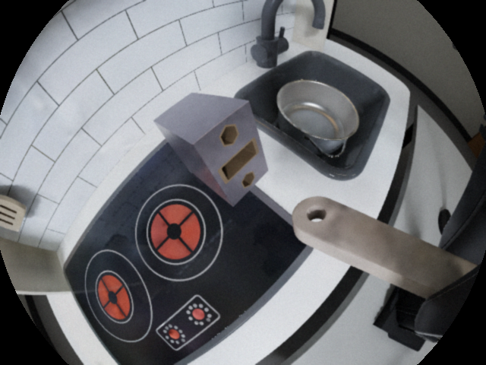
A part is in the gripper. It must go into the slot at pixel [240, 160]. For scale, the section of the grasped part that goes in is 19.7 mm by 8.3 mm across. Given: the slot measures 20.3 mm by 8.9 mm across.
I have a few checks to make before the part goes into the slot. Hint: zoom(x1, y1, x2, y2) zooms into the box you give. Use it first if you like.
zoom(170, 80, 430, 340)
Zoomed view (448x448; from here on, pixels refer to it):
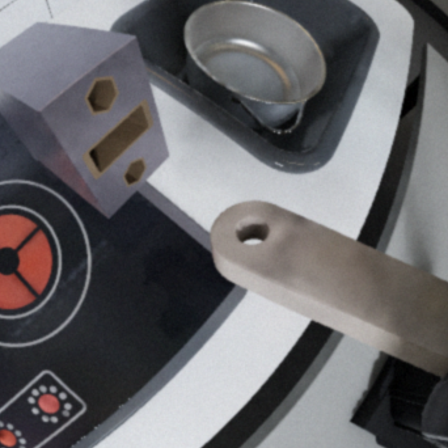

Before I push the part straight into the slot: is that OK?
No. Swing the part's tail end 7 degrees toward the bottom of the picture and 12 degrees to the far side, pivoting on its leading end. Roll it 9 degrees counterclockwise, as seen from its tail end. Shift the part 6.3 mm toward the top of the picture and 10.1 mm to the near side. Then guide it straight in.

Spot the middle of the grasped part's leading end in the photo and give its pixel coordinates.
(219, 226)

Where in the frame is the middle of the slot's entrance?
(120, 138)

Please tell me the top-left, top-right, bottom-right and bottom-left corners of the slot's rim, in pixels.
(88, 152), (141, 104), (148, 126), (100, 173)

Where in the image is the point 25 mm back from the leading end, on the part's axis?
(310, 268)

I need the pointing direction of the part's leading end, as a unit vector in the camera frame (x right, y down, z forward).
[-0.62, -0.27, 0.74]

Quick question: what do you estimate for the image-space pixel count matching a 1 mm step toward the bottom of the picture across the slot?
3.7

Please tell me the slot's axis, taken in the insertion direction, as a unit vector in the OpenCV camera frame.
[-0.68, -0.45, 0.58]

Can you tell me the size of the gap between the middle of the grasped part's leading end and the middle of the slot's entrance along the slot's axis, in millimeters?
32.8 mm

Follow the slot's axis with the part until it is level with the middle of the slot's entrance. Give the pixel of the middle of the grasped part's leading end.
(128, 168)
